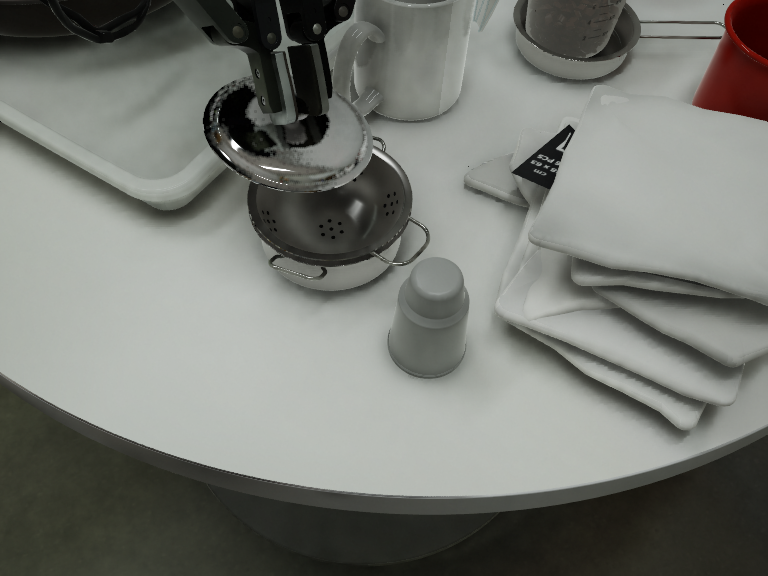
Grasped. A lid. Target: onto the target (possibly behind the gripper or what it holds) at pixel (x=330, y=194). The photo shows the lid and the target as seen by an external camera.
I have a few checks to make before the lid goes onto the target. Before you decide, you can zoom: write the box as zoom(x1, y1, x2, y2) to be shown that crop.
zoom(130, 0, 580, 450)
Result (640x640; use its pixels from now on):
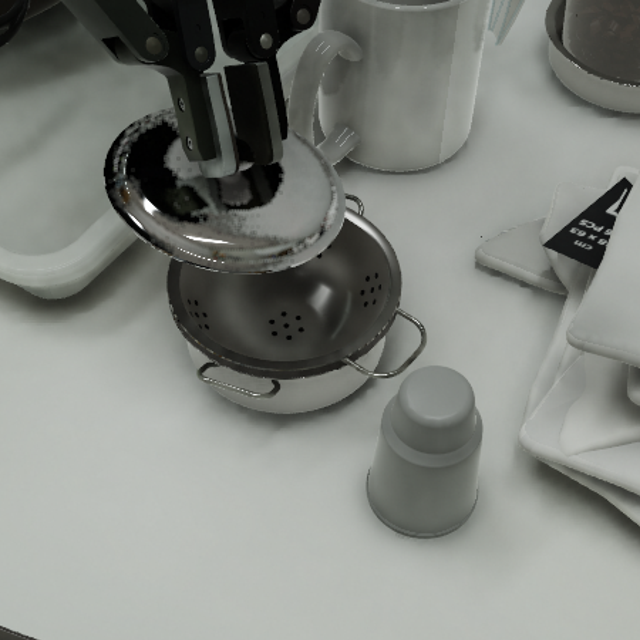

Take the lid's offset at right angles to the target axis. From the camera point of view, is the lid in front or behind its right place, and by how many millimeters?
Behind, 12.5 mm

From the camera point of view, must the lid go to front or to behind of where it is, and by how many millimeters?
To front, 12.5 mm

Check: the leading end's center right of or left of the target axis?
Left
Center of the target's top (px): (284, 276)
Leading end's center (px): (227, 186)
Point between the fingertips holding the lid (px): (241, 165)
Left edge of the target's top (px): (165, 282)
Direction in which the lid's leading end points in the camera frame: [-0.24, 0.60, 0.77]
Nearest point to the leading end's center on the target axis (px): (282, 205)
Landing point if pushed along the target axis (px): (233, 257)
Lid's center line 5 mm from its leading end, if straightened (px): (226, 176)
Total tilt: 12°
